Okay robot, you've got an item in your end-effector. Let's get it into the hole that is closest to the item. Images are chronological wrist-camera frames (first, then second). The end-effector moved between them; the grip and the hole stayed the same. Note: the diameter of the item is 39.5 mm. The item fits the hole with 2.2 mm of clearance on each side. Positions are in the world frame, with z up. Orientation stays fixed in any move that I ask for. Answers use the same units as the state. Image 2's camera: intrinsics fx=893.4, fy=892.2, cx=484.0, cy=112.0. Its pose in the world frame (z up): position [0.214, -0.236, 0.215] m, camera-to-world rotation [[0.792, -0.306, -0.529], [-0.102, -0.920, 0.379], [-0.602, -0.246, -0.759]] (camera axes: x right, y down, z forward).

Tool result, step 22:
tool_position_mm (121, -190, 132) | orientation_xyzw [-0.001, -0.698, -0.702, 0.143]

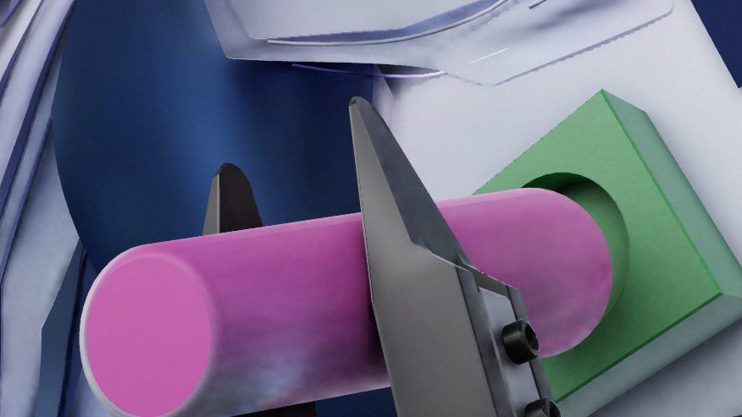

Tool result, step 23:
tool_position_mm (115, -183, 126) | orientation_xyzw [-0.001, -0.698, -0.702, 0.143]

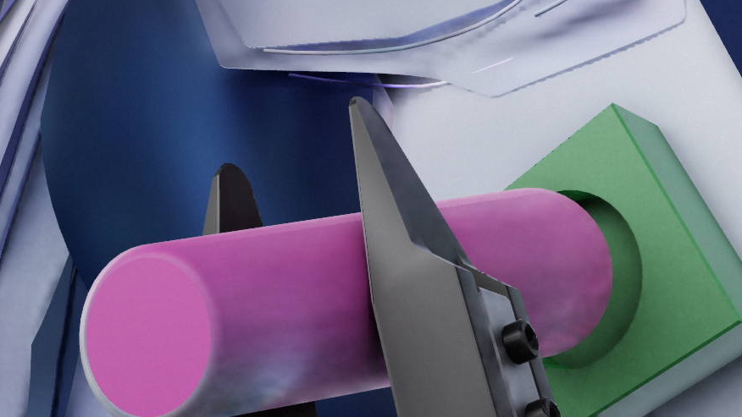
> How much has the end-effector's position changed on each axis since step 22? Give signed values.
(-6, 7, -6)
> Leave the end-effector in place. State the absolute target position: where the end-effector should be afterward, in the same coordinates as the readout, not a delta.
(115, -183, 126)
